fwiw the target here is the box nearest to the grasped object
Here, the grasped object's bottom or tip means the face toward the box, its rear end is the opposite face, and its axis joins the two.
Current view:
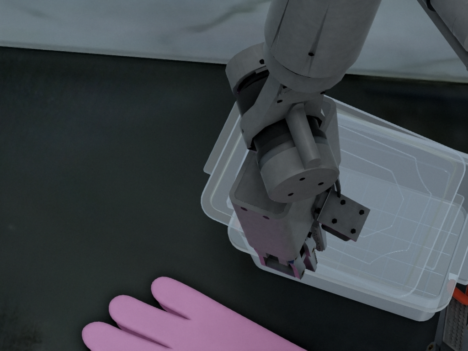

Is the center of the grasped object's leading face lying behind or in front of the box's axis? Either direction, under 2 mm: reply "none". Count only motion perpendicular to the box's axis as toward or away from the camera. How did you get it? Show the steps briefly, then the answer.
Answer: Bottom at [333, 185], box at [359, 201]
Gap along the axis ≈ 14.0 mm
Pushed straight on, it lands at [333, 191]
Its miss has a component of 11.7 px away from the viewer
Scale that way ≈ 1.13 px/mm
Offset = 11.7 / 1.13 = 10.4 mm
=> Behind

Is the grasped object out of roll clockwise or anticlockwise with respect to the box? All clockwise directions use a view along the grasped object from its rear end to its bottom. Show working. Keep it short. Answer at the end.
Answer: Across its bottom, its midline runs from [237, 144] to [430, 226]
Matched to the box, that would run from [235, 149] to [432, 221]
So it's rolled about 3° clockwise
=> Clockwise

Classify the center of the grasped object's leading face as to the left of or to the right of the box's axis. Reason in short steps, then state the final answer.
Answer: Bottom at [333, 185], box at [359, 201]
Gap along the axis ≈ 14.0 mm
Pushed straight on, it lands at [333, 191]
Its miss has a component of 25.4 px to the left
Scale that way ≈ 1.21 px/mm
Offset = 25.4 / 1.21 = 21.0 mm
=> Left

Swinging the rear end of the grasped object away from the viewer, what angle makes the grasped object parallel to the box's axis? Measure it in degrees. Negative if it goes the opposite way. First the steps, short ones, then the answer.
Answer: Bottom at [333, 185]
10 mm back along its center line: [334, 181]
If it were straight, that would be at [333, 180]
The difference has a component of 0.5 px toward the viewer
At about 1.14 px/mm, that's 0.5 / 1.14 = 0.4 mm
Its rear end leans asin(0.4 / 10) = 2° that way, so its bottom points away from the viewer
=> 2

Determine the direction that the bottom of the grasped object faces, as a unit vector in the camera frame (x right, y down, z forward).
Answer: [-0.03, 0.32, 0.95]

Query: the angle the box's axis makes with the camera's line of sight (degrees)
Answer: 20

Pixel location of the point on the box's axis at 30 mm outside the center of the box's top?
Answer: [359, 189]
